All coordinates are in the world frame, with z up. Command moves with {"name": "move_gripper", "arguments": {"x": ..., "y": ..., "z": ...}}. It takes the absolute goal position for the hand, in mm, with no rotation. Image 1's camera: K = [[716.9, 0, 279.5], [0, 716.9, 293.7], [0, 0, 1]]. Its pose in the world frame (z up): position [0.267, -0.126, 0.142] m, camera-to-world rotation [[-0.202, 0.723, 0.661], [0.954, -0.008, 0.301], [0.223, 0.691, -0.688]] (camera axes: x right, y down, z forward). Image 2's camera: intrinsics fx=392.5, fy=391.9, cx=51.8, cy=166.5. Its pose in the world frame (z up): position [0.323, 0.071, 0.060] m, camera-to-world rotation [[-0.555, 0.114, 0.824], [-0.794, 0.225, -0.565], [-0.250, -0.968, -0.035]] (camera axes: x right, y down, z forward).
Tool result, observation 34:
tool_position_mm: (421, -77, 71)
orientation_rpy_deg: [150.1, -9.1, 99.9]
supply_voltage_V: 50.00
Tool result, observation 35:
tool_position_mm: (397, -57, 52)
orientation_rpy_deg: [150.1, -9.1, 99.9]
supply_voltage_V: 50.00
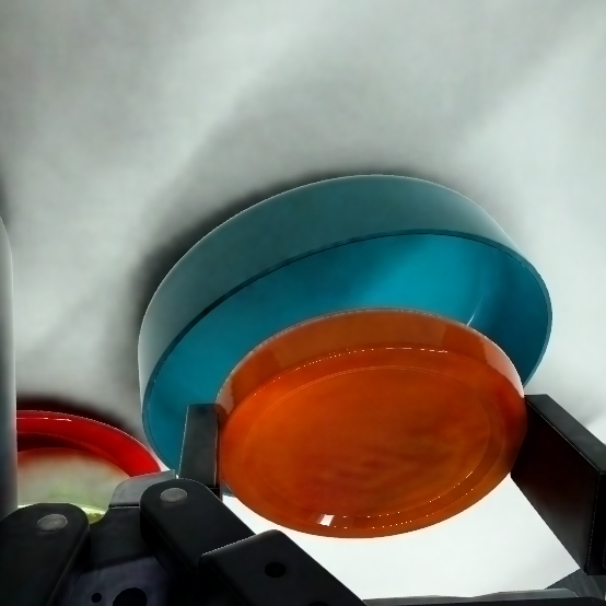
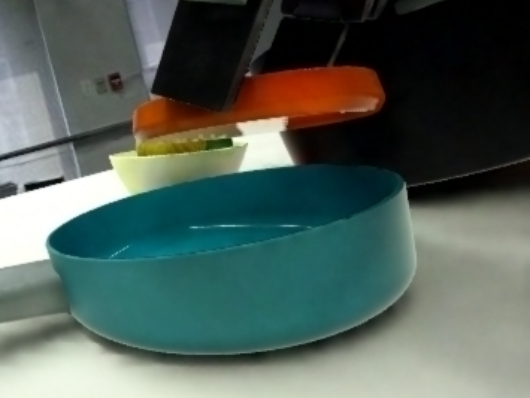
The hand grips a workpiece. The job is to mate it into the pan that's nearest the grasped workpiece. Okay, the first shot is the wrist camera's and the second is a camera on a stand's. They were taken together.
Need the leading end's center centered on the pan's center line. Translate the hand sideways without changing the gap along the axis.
{"name": "move_gripper", "arguments": {"x": 415, "y": -47, "z": 52}}

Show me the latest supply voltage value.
50.00 V
